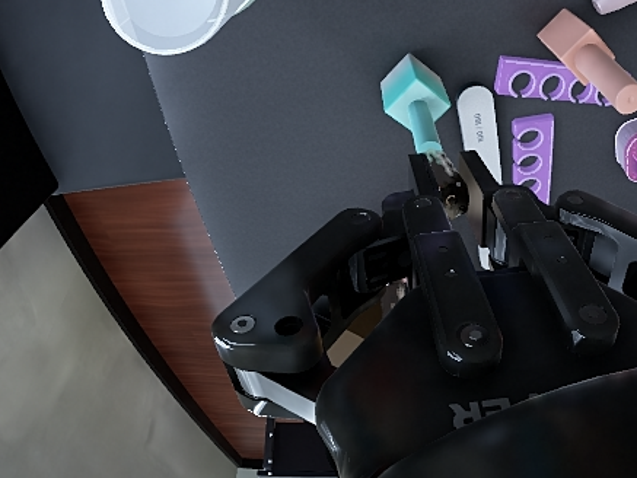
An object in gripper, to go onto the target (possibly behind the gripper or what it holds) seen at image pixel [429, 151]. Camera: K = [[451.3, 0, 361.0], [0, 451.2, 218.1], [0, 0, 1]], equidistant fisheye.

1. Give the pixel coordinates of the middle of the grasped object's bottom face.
(432, 164)
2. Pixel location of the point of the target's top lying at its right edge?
(442, 148)
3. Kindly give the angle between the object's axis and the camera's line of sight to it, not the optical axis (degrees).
19
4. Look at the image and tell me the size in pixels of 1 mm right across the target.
2.1
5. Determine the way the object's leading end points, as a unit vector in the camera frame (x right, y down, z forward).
[-0.01, -0.40, 0.92]
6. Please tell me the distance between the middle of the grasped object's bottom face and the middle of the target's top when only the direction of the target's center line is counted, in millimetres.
10.1
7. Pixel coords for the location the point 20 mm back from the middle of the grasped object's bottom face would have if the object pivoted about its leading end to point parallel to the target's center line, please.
(439, 193)
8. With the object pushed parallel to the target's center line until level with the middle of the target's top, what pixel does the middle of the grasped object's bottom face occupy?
(428, 151)
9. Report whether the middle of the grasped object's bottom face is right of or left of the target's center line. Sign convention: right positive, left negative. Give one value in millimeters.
-0.4
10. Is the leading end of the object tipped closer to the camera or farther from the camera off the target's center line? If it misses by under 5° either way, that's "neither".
Farther
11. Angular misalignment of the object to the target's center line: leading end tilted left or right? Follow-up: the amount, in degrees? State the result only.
5° left
